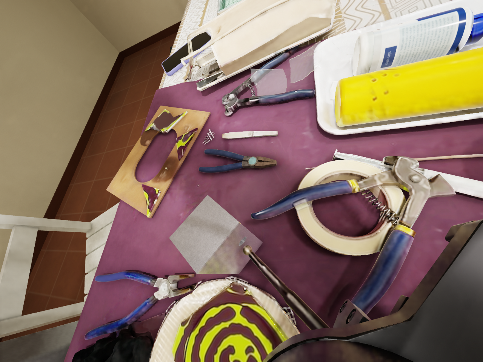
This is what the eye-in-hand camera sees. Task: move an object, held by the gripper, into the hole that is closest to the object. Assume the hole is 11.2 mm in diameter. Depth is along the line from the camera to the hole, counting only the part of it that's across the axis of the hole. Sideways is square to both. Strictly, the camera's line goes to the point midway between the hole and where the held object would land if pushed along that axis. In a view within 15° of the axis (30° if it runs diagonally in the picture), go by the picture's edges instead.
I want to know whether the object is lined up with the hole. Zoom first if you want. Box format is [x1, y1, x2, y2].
[210, 210, 310, 310]
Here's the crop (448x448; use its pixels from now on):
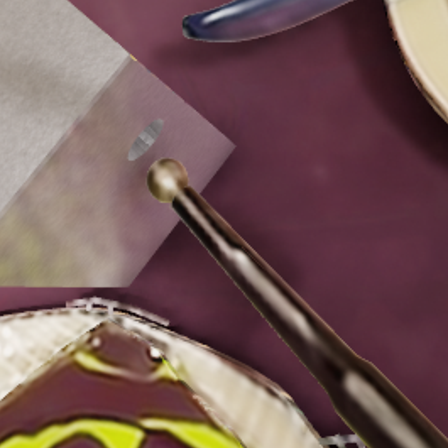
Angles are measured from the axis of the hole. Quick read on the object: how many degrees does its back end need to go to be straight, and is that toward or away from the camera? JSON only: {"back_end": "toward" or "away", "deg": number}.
{"back_end": "away", "deg": 12}
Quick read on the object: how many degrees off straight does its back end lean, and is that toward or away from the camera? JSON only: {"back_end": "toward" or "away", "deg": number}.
{"back_end": "toward", "deg": 12}
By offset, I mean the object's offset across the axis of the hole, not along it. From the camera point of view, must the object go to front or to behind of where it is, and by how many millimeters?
To front, 9.9 mm
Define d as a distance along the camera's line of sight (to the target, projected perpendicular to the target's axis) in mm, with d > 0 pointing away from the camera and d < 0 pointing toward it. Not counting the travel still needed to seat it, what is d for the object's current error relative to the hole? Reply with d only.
9.9
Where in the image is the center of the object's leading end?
[154, 166]
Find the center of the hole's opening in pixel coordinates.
[145, 139]
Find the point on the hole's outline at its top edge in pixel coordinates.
[162, 119]
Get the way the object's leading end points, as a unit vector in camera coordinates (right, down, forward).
[-0.61, -0.41, 0.68]
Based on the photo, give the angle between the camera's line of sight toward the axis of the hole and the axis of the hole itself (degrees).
72°
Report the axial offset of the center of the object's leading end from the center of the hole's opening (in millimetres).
2.3 mm
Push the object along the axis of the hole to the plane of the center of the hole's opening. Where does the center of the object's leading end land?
[147, 159]
